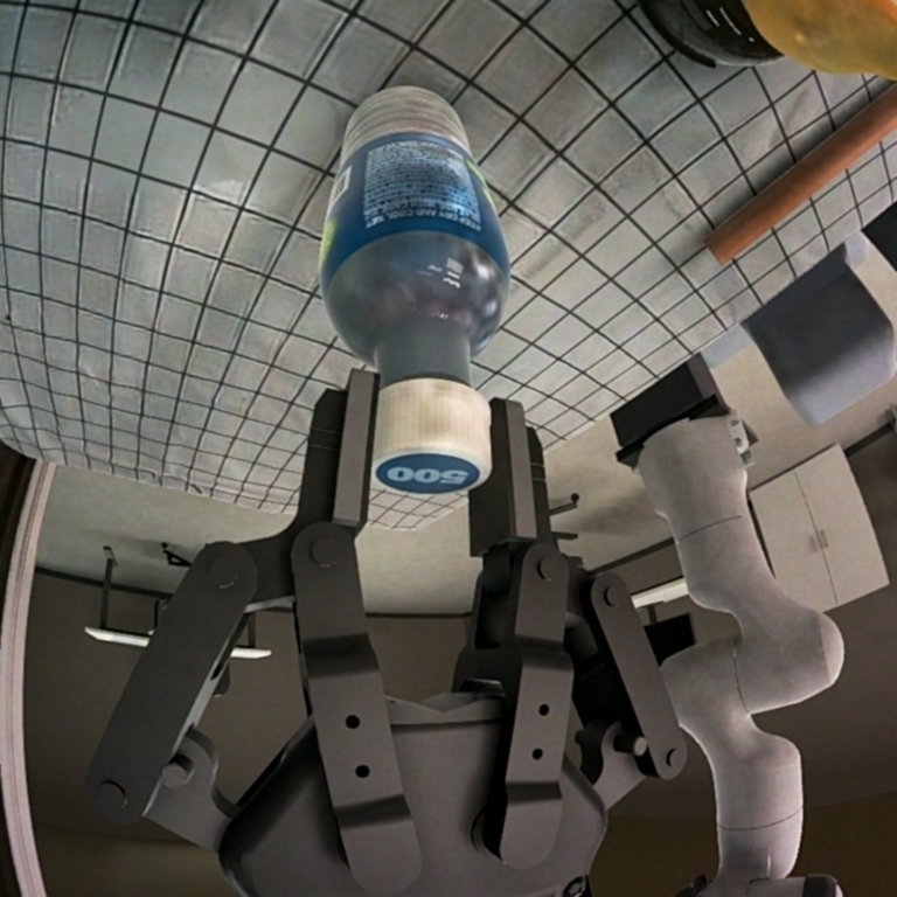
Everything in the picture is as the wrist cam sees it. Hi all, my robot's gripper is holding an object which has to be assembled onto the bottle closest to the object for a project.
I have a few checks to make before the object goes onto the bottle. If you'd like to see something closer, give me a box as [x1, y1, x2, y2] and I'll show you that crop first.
[310, 310, 500, 500]
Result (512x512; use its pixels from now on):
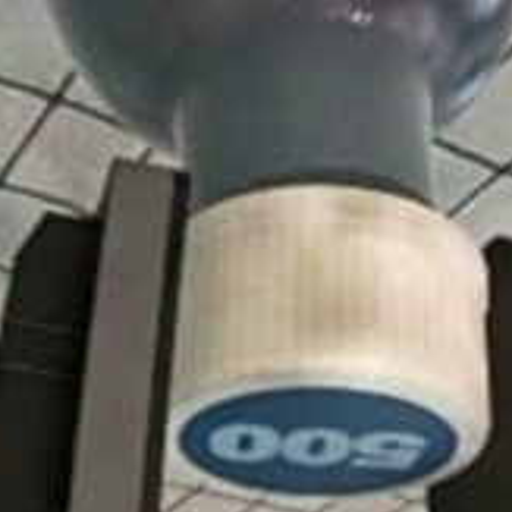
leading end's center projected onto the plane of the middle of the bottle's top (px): [317, 252]
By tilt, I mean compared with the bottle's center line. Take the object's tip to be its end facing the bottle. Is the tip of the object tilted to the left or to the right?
The tip is tilted to the right.
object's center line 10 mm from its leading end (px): [318, 375]
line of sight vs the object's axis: 59 degrees
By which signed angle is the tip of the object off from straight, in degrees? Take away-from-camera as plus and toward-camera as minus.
-3°
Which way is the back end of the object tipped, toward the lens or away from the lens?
Away from the lens
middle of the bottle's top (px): [314, 251]
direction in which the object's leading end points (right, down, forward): [-0.01, -0.90, 0.44]
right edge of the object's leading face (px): [484, 278]
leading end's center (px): [319, 280]
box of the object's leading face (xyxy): [154, 184, 485, 355]
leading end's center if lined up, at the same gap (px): [316, 278]
